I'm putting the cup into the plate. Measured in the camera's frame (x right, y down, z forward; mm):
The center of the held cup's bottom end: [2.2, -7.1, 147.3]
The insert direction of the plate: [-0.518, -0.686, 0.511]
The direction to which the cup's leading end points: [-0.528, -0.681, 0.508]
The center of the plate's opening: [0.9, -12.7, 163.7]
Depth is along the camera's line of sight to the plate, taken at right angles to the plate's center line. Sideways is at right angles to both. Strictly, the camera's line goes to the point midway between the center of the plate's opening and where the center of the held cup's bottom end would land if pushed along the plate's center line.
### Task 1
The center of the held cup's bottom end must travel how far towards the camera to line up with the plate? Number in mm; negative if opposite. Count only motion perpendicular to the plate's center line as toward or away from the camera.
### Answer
-11.6

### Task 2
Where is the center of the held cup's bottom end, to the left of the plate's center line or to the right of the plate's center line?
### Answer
Left

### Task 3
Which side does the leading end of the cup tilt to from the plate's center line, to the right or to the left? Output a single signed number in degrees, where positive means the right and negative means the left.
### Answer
-1
